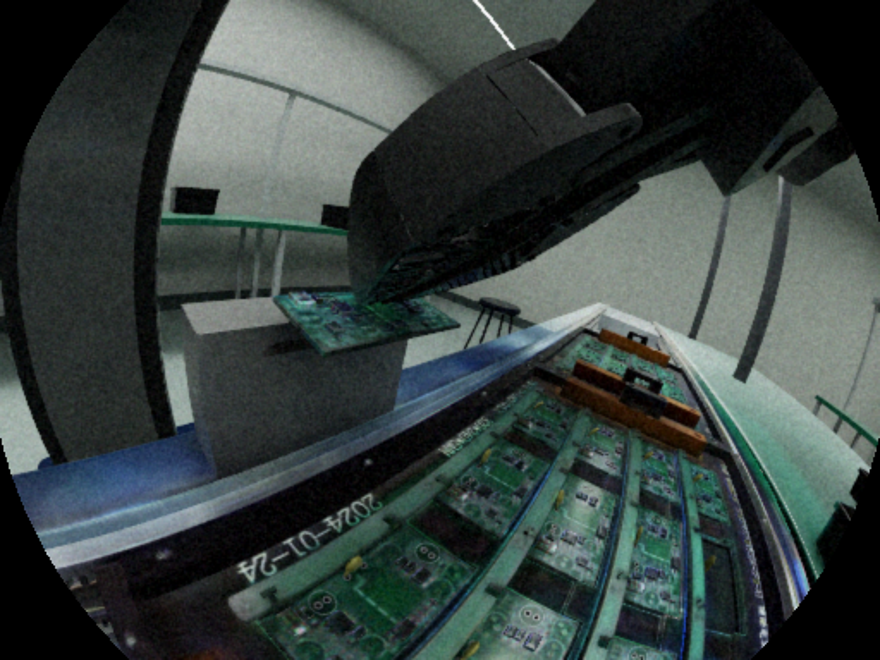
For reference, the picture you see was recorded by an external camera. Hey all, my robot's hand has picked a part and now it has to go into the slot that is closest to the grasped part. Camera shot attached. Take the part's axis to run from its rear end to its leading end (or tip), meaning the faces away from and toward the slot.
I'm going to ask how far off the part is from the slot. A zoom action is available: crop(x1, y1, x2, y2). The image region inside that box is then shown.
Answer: crop(230, 160, 470, 400)
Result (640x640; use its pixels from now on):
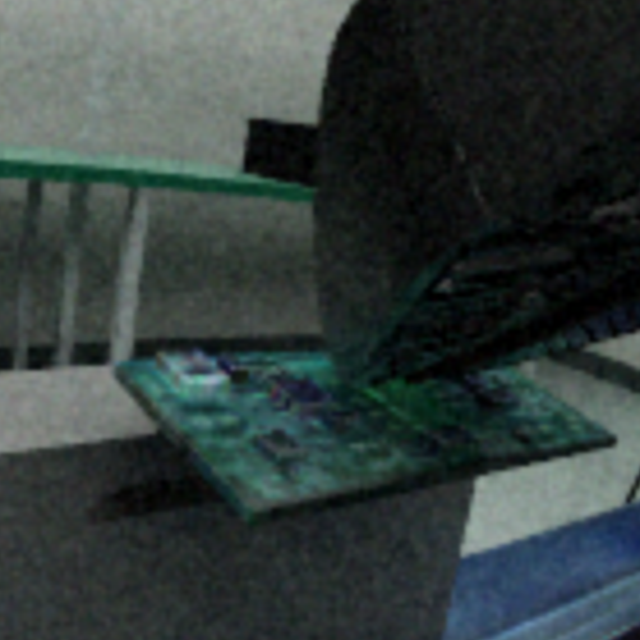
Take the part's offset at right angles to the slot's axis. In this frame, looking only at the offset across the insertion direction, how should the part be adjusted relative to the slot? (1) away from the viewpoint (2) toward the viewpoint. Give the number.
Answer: 1
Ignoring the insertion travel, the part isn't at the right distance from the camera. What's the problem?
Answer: It's too close to the camera.
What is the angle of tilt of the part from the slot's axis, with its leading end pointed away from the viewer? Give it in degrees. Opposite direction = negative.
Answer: -5
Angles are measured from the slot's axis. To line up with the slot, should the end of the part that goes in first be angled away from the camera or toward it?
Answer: away
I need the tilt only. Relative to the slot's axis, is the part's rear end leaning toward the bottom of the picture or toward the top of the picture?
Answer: down
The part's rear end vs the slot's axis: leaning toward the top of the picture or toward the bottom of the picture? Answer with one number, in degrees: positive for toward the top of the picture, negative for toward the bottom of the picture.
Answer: -9
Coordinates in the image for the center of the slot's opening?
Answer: (292, 473)
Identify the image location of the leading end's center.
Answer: (324, 349)
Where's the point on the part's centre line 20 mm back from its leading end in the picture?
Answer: (416, 417)
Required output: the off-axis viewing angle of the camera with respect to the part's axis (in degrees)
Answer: 47 degrees
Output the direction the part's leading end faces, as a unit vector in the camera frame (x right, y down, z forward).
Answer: [-0.75, -0.51, 0.43]
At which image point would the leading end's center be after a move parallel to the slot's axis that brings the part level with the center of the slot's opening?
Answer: (316, 346)
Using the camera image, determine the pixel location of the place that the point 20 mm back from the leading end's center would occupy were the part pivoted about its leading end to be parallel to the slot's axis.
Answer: (422, 392)
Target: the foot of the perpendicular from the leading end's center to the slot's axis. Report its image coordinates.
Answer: (299, 477)
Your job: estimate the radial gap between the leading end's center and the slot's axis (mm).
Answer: 19.7 mm
